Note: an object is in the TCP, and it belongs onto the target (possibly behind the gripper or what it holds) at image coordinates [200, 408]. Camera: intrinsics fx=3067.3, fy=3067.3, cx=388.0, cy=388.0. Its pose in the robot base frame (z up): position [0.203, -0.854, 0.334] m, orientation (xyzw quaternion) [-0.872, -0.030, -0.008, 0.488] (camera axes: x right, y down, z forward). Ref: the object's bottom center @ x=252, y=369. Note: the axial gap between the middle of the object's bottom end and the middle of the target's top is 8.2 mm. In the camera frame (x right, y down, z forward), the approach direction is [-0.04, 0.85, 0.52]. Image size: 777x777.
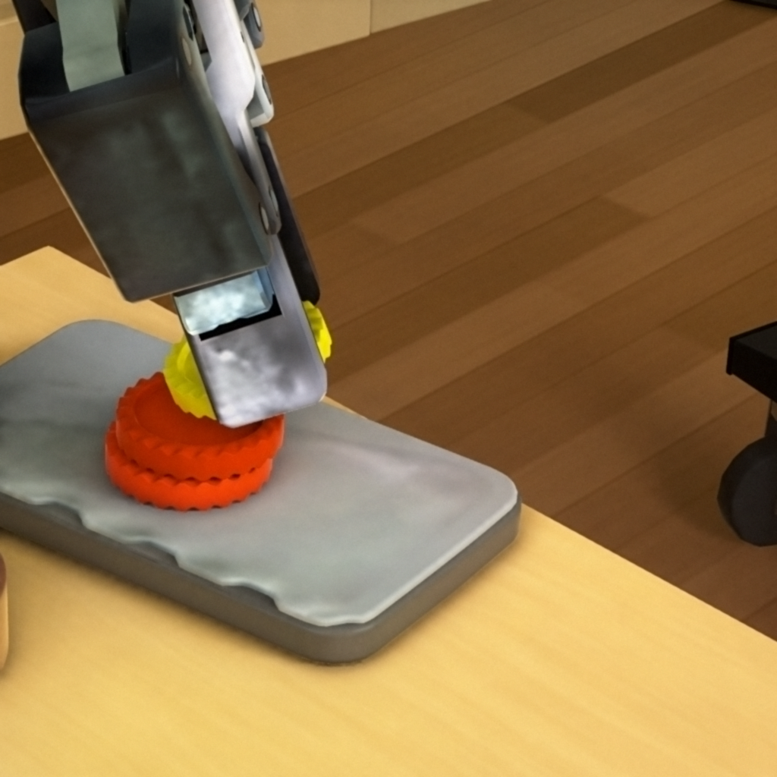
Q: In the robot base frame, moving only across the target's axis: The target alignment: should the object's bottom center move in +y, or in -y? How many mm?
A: -y, 2.0 mm
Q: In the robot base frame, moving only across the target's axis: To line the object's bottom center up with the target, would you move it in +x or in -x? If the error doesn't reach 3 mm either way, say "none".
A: -x
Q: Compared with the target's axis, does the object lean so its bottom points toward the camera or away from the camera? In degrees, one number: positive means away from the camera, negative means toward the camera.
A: 1.0
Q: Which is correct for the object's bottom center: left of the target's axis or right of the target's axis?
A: right
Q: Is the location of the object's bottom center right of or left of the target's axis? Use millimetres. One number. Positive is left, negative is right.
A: -9.8
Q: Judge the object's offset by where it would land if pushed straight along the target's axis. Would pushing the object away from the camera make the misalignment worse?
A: Yes
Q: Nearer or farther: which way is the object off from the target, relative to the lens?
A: Farther
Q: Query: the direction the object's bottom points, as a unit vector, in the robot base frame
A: [0.35, 0.04, -0.94]
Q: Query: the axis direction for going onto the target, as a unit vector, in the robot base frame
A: [0.00, 0.00, -1.00]
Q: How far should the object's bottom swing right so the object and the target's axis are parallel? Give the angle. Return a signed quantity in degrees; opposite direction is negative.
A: -20.4
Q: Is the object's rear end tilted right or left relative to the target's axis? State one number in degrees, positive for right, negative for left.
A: -20.4
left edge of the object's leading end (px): x=173, y=392
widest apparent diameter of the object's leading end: 168 px
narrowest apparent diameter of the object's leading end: 85 px
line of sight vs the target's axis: 57.9°
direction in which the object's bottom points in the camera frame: [0.31, 0.79, 0.52]
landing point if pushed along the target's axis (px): x=251, y=405
